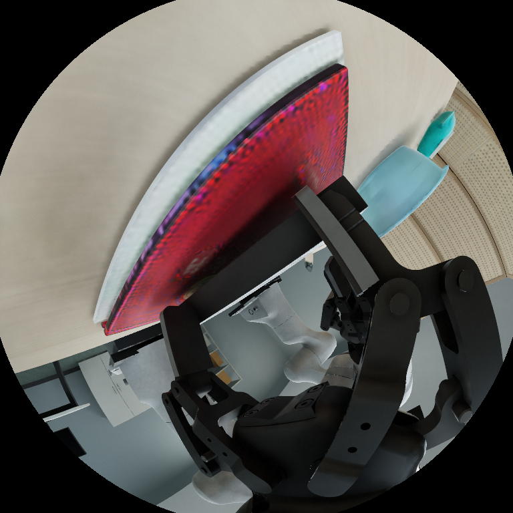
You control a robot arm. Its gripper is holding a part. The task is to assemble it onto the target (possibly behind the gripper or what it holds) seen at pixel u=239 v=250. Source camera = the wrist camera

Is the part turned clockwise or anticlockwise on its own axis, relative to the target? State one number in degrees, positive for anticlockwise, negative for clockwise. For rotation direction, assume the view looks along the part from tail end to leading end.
+3

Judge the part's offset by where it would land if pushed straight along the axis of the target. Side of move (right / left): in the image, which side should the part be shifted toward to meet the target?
Left

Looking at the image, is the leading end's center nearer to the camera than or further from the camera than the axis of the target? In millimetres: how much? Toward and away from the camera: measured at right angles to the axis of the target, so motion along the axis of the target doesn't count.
Hard to tell from this view: probably between 6 mm nearer and 4 mm further. I'd look again from closer, or from another side.

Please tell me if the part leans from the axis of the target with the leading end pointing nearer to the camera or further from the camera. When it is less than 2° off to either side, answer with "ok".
Nearer

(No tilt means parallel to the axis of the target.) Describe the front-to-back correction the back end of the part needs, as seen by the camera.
Leaning toward the camera

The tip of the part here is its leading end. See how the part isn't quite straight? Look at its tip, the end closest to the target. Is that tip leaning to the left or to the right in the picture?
Right

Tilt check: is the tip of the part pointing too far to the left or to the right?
right
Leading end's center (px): (259, 259)
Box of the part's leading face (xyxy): [161, 173, 344, 320]
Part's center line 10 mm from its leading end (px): (267, 270)
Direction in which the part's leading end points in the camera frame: [-0.55, -0.82, 0.16]
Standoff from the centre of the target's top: 16 mm
